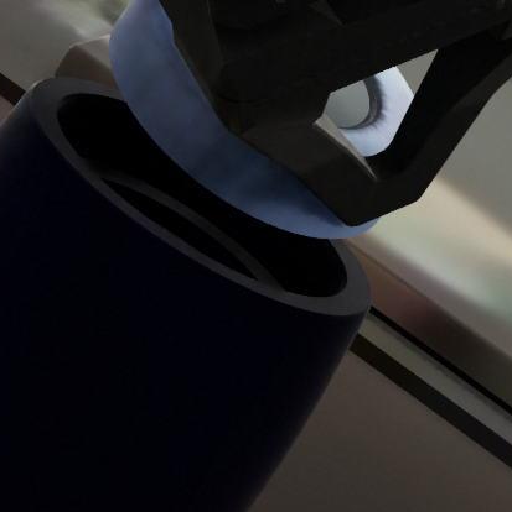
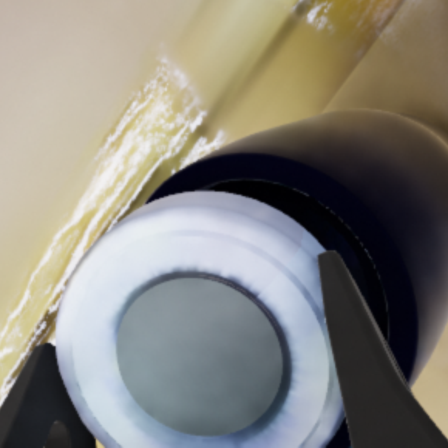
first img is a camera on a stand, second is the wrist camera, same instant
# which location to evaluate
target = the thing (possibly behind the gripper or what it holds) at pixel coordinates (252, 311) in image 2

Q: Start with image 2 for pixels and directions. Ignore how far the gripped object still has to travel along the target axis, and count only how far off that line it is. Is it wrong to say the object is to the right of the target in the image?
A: Yes

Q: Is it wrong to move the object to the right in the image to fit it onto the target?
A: No

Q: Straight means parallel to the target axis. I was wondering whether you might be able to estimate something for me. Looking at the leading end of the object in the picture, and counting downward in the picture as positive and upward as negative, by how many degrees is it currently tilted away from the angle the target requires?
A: -2°

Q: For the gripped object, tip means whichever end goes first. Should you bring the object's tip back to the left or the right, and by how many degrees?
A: The right, 14°

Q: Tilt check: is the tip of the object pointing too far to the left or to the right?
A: left

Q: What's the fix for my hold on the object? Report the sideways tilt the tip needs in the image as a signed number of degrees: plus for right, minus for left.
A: 14°

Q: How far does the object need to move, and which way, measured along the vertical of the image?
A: 1.1 mm toward the bottom

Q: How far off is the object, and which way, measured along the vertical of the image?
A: 1.1 mm toward the top

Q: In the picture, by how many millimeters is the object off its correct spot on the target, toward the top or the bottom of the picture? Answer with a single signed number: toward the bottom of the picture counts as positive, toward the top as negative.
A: -1.1 mm
